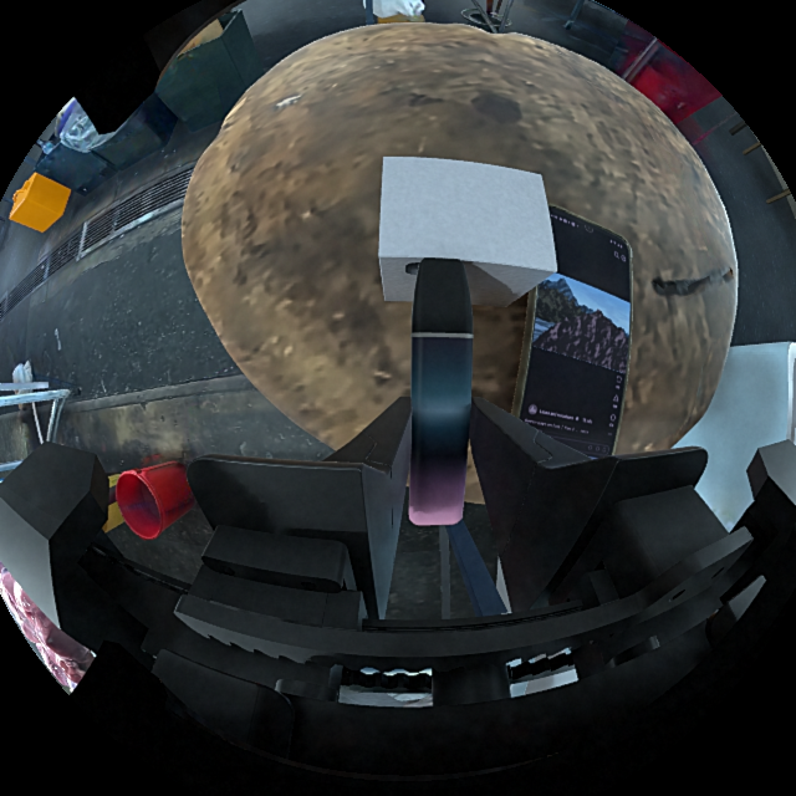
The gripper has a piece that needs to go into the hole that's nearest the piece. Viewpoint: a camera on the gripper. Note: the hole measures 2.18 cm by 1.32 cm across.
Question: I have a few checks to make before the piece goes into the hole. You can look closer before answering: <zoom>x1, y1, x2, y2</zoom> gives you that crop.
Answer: <zoom>300, 160, 620, 480</zoom>
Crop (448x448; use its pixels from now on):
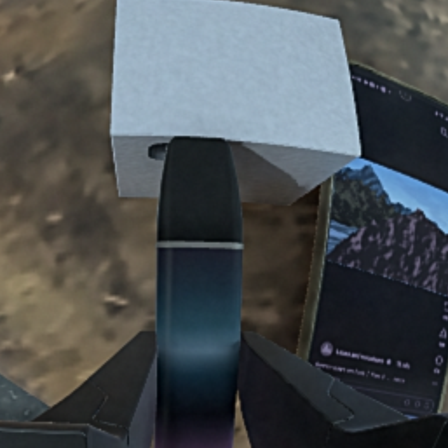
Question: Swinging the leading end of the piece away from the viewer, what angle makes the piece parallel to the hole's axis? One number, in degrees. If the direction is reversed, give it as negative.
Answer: 7
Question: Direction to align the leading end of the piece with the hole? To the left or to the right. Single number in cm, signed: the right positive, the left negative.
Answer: -0.3
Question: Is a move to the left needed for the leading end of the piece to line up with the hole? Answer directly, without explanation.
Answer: yes
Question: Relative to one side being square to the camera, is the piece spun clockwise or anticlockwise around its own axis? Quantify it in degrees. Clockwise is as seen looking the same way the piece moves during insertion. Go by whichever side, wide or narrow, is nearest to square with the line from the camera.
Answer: clockwise, 8 deg
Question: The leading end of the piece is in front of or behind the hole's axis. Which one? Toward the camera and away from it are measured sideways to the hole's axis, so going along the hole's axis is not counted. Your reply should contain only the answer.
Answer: in front
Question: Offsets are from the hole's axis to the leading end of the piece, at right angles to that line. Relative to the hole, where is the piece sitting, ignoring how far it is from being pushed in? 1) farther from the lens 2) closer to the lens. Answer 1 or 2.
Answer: 2
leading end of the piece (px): [198, 139]
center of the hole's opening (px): [187, 153]
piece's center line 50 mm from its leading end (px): [197, 336]
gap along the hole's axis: 0.1 cm
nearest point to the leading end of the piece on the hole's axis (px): [187, 155]
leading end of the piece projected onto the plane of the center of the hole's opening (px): [198, 136]
